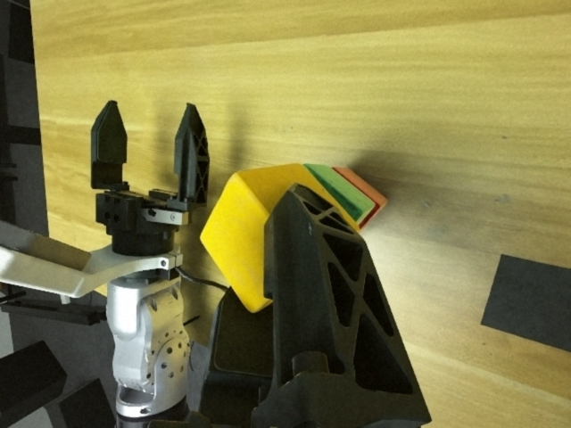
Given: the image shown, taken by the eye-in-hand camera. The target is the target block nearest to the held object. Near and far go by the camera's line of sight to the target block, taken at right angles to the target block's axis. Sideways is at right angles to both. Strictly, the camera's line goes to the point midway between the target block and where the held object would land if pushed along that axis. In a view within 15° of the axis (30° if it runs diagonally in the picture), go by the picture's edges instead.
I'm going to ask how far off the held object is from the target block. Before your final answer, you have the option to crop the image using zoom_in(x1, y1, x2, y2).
zoom_in(230, 110, 480, 360)
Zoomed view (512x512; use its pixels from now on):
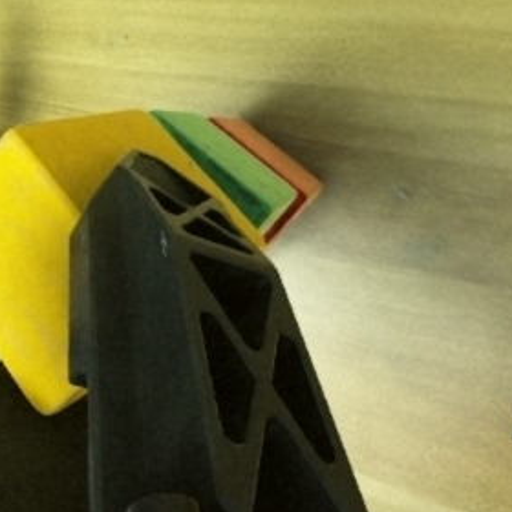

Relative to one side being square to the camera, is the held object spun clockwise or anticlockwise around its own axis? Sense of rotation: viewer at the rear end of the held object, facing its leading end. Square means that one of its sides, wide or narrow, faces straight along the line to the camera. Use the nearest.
anticlockwise

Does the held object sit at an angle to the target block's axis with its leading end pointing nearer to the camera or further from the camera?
nearer

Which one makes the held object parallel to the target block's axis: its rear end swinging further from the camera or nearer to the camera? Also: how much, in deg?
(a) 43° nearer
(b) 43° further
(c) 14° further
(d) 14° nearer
d

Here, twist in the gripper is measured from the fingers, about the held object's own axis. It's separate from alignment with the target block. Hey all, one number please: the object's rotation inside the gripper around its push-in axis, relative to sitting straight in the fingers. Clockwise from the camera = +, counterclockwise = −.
5°

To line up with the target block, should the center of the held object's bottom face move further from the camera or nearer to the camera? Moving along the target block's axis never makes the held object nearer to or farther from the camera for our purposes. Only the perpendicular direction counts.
further

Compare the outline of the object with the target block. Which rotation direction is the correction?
Counterclockwise

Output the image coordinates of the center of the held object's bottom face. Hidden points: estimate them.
(154, 228)

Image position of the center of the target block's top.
(160, 218)

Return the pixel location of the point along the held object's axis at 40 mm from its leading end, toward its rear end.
(24, 282)

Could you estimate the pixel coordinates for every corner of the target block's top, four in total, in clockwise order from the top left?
(147, 106), (274, 209), (173, 326), (66, 225)

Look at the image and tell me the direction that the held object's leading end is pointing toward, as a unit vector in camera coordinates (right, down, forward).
[0.63, -0.22, 0.74]

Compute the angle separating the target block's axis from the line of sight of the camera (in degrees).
24°

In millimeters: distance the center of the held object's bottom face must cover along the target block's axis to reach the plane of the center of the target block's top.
13.8 mm

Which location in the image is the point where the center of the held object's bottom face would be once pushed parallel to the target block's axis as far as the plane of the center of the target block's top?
(176, 220)

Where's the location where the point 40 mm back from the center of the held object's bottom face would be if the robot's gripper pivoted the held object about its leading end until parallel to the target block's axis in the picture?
(61, 266)
